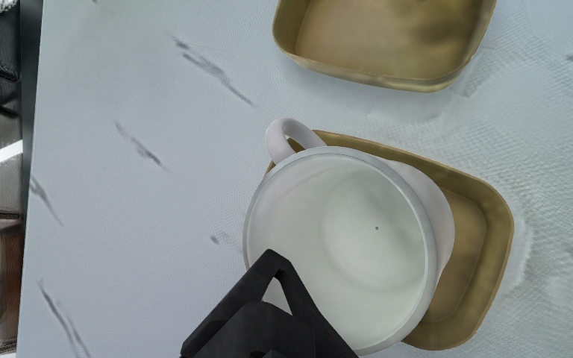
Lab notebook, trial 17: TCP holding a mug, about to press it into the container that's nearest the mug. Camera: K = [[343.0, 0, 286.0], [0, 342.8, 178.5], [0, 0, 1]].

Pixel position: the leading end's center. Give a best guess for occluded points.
[380, 226]
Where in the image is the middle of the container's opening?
[362, 227]
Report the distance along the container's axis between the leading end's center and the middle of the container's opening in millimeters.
Hard to tell when looking along the axis: roughly 1 to 26 mm. A look from the side would help.
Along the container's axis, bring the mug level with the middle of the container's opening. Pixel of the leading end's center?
[382, 227]
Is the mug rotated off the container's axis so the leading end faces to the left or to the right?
Right
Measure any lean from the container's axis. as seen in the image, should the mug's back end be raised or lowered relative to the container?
it should be raised.
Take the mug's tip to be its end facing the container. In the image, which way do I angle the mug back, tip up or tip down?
Tip down
